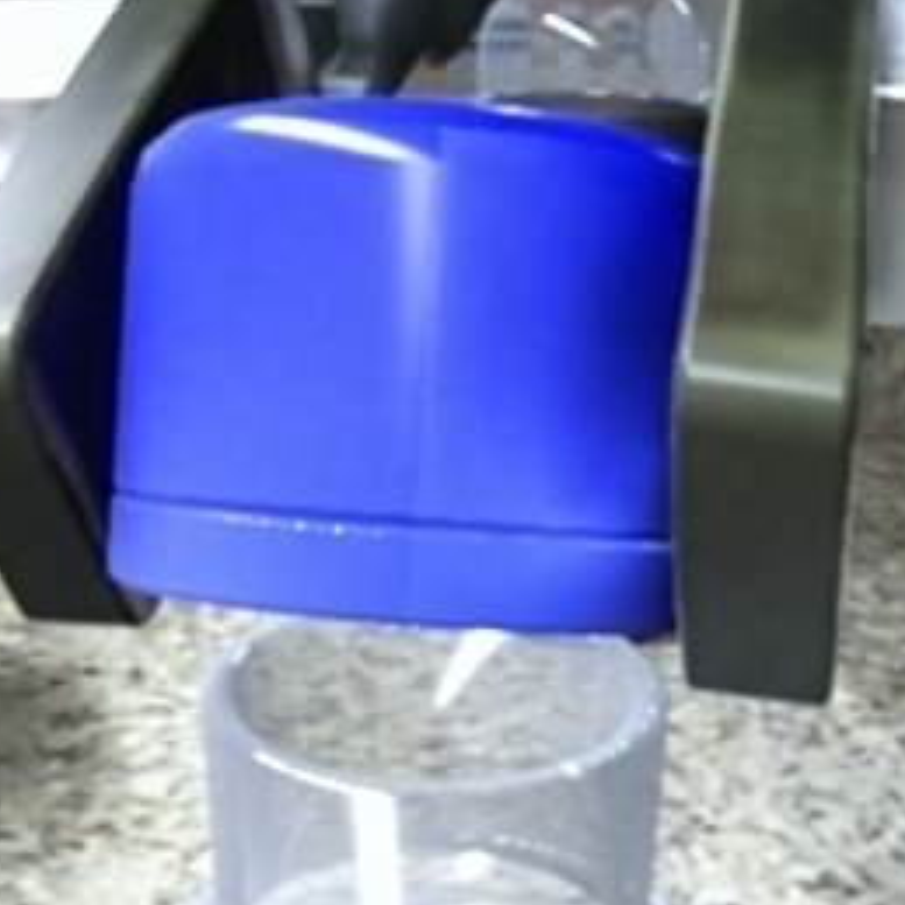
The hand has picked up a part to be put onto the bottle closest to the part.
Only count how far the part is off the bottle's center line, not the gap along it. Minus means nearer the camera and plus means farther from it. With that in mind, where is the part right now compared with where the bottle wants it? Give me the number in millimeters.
-1.5 mm

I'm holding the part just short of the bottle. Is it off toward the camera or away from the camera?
It's off toward the camera.

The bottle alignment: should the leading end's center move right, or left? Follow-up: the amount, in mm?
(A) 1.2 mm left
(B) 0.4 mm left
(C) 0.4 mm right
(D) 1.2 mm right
D

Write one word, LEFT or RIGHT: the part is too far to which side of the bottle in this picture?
LEFT

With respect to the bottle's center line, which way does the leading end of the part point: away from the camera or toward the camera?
Toward
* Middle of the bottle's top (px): (434, 682)
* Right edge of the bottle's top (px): (669, 687)
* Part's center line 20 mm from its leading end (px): (437, 204)
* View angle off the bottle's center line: 64°
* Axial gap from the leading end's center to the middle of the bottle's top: 6.0 mm
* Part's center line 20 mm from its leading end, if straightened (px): (407, 206)
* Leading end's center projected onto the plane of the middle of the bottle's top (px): (412, 694)
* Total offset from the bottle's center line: 1.9 mm
